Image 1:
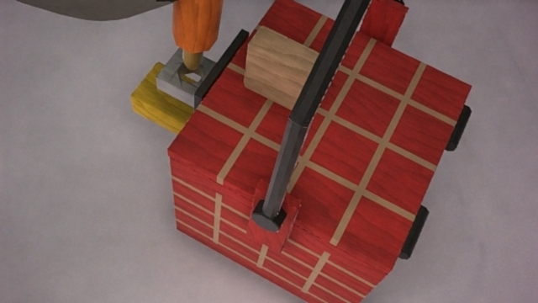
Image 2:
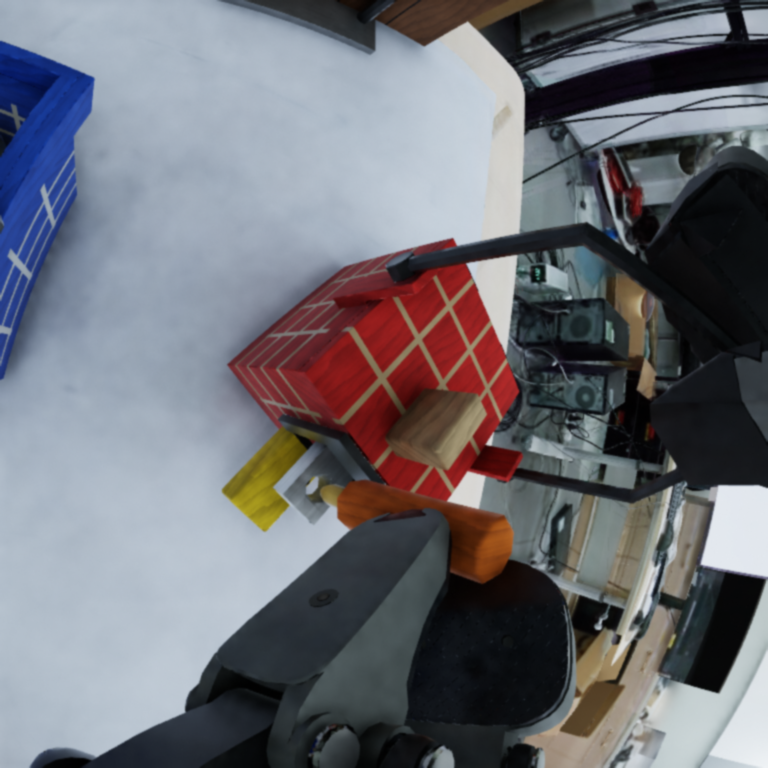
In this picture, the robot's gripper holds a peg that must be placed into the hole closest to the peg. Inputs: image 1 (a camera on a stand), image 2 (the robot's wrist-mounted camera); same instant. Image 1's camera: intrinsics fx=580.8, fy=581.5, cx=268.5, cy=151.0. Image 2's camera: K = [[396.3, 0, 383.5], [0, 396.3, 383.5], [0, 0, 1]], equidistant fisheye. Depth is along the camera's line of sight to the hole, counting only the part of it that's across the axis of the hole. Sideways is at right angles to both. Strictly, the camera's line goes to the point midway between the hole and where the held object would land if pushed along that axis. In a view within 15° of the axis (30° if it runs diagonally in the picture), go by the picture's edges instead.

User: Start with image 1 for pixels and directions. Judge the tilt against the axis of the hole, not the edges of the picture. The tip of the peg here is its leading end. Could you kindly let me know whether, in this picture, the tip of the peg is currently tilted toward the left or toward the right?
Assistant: The tip is tilted toward the left.
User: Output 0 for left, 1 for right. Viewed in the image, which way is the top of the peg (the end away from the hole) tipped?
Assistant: 1
